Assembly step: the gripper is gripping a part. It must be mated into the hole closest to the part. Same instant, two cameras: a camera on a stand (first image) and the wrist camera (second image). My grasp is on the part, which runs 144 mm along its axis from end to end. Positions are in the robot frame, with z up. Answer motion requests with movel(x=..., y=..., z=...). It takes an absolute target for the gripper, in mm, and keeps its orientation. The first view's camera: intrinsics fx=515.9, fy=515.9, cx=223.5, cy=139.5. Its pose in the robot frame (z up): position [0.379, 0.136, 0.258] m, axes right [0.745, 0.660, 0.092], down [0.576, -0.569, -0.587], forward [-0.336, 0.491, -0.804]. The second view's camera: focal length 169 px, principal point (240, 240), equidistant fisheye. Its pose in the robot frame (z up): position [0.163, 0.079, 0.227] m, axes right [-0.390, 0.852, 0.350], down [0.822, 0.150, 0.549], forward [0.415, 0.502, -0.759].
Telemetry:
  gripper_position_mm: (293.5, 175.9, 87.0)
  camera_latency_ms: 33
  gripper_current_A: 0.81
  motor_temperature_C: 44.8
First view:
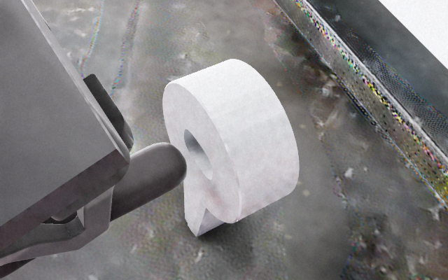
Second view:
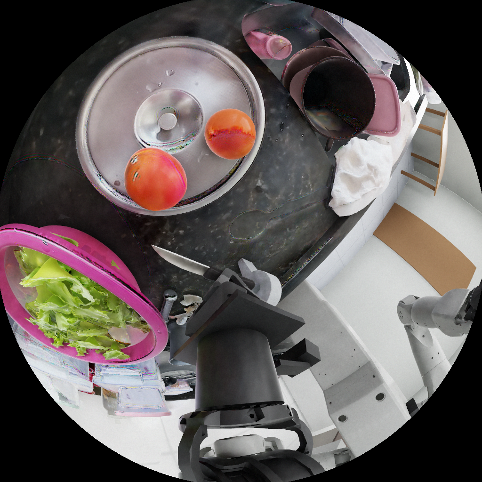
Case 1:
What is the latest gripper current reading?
0.81 A
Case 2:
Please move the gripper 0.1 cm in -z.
movel(x=293.5, y=175.9, z=86.0)
